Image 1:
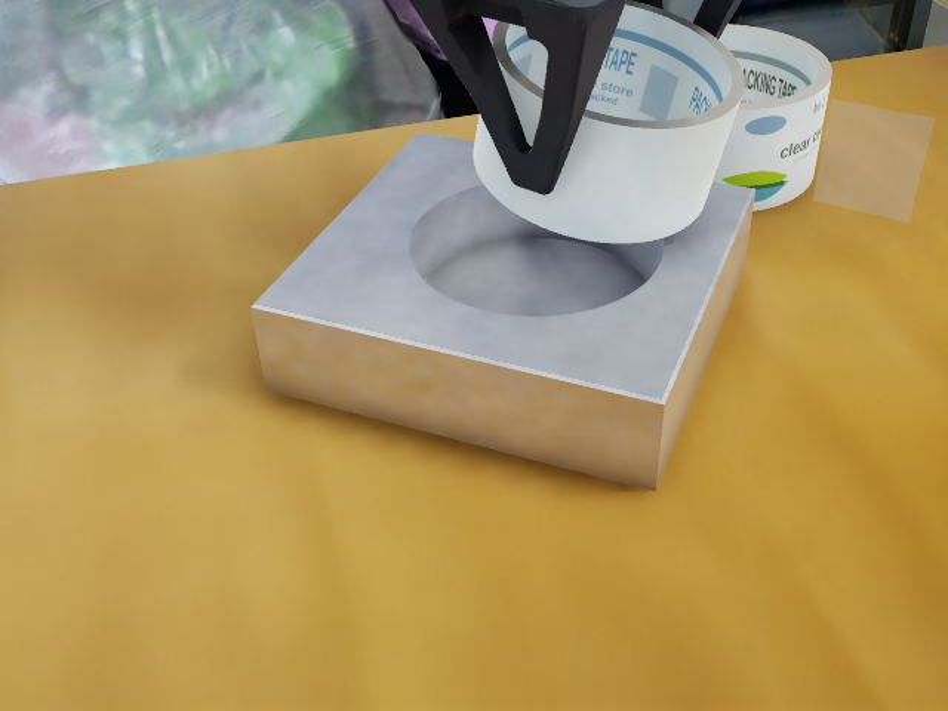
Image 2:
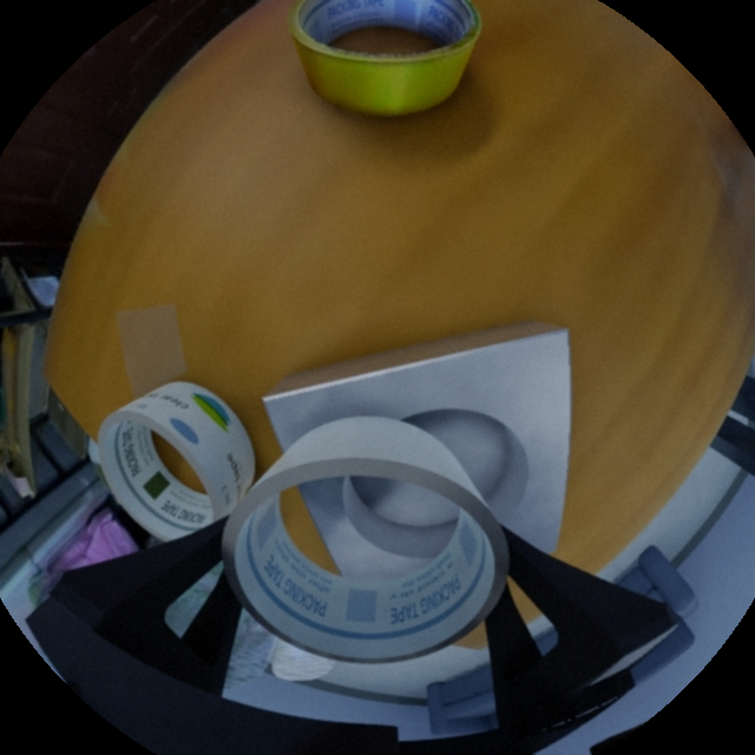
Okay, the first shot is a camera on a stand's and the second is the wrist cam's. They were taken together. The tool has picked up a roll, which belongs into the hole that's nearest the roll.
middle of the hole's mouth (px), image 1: [535, 241]
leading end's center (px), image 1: [590, 168]
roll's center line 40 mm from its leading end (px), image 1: [615, 69]
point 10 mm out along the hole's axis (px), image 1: [535, 216]
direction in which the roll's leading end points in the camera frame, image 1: [-0.14, 0.71, 0.69]
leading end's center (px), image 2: [368, 516]
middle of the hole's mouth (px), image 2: [439, 497]
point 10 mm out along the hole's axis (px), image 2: [443, 511]
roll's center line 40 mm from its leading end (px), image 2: [363, 581]
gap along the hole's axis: 14.6 mm
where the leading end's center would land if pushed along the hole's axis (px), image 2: [369, 494]
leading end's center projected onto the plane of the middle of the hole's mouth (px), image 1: [588, 203]

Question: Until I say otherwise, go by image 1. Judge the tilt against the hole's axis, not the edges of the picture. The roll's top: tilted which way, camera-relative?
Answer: Toward the camera.

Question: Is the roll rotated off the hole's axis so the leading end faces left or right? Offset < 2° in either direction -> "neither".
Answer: left

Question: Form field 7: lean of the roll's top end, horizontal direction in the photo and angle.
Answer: Right, 10°

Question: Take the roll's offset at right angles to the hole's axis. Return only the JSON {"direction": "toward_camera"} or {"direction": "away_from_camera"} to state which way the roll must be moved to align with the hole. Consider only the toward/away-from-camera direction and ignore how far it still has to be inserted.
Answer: {"direction": "toward_camera"}

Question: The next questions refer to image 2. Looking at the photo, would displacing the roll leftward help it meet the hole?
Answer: No

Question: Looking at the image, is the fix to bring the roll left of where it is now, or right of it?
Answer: The fix is to bring it right.
